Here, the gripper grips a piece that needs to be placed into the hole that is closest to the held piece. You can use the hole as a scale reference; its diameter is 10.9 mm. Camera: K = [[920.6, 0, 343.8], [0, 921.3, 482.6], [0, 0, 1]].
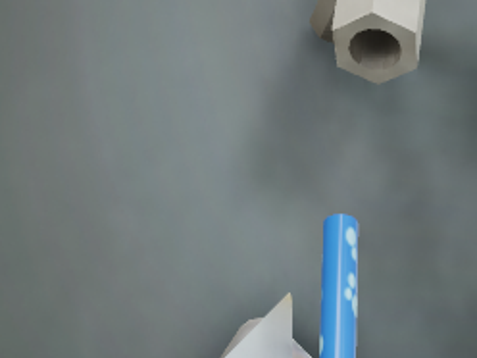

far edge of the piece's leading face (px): (339, 232)
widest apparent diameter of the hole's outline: 54 px
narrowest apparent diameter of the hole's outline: 40 px
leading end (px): (340, 223)
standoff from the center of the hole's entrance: 35.3 mm
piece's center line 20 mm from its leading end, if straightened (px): (327, 311)
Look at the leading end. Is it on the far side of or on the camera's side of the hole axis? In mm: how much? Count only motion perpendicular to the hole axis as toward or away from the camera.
far side, 8.9 mm
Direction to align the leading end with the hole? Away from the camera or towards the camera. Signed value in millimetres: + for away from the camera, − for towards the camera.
-8.9
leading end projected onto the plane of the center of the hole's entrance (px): (361, 80)
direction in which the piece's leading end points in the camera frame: [0.02, -0.96, 0.29]
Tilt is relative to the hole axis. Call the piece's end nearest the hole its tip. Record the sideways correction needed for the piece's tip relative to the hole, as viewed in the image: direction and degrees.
Right, 6°
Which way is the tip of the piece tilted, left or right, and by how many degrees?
Left, 6 degrees
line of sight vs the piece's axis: 58°
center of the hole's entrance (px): (375, 50)
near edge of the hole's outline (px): (378, 29)
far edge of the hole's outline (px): (372, 69)
